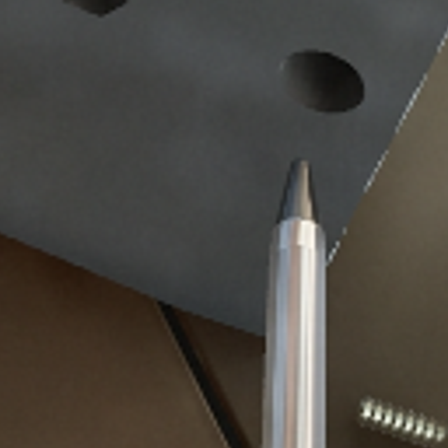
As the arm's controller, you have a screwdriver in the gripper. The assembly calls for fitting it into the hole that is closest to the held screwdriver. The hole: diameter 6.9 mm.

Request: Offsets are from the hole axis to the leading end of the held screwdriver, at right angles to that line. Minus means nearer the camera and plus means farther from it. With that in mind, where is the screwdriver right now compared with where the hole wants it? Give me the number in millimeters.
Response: +5 mm
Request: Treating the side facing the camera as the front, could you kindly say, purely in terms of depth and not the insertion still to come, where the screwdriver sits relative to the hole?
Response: Behind it
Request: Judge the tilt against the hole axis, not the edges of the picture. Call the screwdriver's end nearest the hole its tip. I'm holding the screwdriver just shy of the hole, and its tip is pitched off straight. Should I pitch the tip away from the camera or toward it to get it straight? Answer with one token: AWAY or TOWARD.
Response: TOWARD
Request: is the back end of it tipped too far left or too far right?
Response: right
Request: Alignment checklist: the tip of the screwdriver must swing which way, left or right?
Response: right
